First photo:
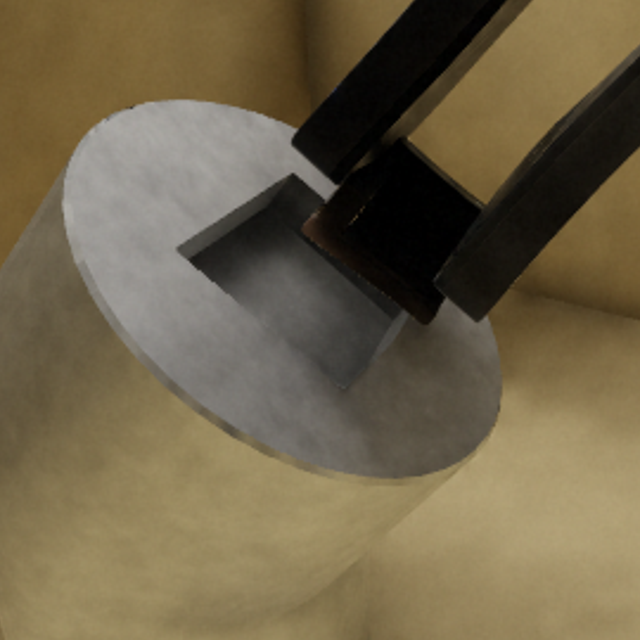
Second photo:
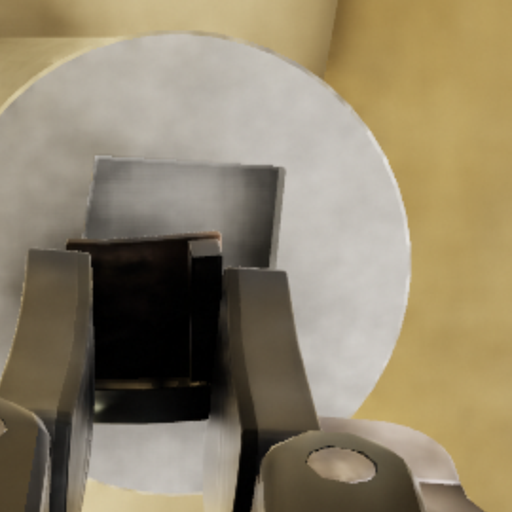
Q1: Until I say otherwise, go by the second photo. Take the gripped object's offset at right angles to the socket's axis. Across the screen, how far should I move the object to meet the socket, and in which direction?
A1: 4.0 mm to the right
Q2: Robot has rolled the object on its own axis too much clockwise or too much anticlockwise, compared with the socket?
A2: anticlockwise
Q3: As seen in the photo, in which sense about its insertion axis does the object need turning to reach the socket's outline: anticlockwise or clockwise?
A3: clockwise
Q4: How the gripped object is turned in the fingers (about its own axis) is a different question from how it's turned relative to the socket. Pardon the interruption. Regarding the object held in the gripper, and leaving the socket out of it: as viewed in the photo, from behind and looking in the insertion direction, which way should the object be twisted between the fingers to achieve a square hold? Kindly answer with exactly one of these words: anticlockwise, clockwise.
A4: clockwise
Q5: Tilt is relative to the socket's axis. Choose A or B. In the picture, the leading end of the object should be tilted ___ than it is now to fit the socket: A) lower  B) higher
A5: A
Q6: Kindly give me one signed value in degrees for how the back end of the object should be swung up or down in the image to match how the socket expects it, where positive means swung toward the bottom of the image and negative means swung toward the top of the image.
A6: -12.4°
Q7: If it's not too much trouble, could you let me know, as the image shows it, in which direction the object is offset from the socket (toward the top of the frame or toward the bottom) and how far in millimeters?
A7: Toward the bottom of the frame, 4.7 mm
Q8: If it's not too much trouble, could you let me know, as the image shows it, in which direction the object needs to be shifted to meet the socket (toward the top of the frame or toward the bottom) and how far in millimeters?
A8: Toward the top of the frame, 4.7 mm
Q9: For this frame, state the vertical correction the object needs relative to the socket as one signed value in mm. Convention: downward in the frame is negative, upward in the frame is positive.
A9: +4.7 mm
